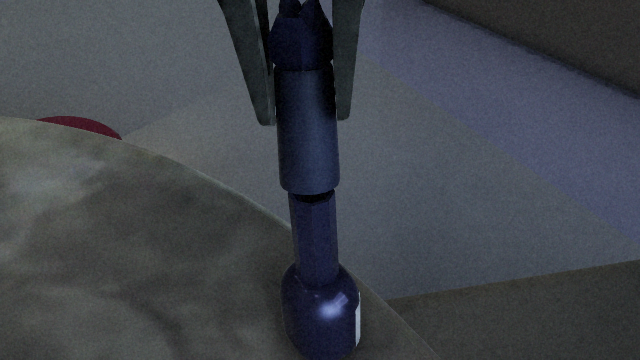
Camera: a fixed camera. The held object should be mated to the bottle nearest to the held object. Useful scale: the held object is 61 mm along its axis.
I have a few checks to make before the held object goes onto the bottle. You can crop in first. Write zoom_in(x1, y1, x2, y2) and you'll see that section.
zoom_in(210, 0, 470, 260)
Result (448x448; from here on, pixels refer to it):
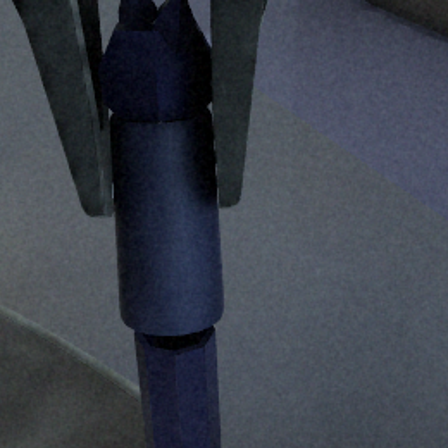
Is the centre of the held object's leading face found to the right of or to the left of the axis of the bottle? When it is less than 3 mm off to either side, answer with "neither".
neither
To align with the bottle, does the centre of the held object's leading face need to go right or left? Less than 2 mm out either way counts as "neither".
neither
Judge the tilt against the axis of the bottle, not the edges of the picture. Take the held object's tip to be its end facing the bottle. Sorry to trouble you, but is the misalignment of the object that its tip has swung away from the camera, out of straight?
No
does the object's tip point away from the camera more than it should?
no
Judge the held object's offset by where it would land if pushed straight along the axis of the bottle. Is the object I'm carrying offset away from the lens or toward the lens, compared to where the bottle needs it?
It's offset away from the lens.
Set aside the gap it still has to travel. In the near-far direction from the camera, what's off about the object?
It's too far from the camera.
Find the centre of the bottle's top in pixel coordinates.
(174, 331)
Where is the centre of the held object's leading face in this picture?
(172, 312)
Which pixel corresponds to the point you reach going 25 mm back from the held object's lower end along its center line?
(165, 191)
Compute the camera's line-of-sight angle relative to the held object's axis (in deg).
64°
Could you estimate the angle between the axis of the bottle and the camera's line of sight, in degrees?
55°
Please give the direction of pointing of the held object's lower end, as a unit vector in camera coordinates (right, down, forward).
[0.05, 0.90, 0.43]
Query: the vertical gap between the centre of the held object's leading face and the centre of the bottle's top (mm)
2.2 mm
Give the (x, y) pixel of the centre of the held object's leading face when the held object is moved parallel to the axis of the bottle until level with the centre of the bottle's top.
(172, 321)
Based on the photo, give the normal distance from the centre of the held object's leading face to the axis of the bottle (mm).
3.3 mm
